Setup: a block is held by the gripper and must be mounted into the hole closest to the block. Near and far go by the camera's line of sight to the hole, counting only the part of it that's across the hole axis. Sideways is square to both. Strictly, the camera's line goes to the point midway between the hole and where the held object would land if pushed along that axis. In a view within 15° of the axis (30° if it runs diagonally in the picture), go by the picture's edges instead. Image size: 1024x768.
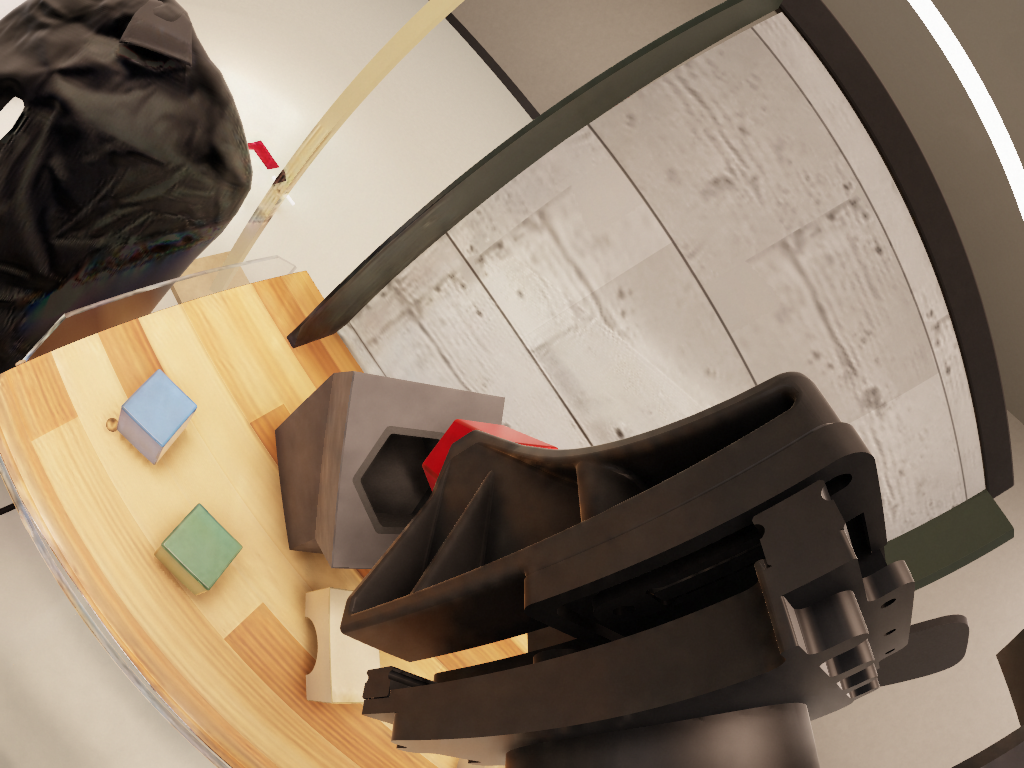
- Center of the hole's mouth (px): (410, 482)
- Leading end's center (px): (471, 467)
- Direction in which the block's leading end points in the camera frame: [-0.47, -0.11, 0.87]
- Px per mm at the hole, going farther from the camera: 2.1
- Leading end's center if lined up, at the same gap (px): (434, 494)
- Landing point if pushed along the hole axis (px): (445, 458)

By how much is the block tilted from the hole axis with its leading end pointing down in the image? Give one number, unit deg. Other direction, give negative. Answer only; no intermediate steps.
-8

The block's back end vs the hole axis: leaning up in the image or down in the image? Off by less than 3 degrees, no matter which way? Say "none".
Down

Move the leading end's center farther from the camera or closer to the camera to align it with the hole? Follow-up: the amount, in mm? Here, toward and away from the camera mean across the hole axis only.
Closer, 10.6 mm

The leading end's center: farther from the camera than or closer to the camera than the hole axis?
Farther
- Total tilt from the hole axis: 8 degrees
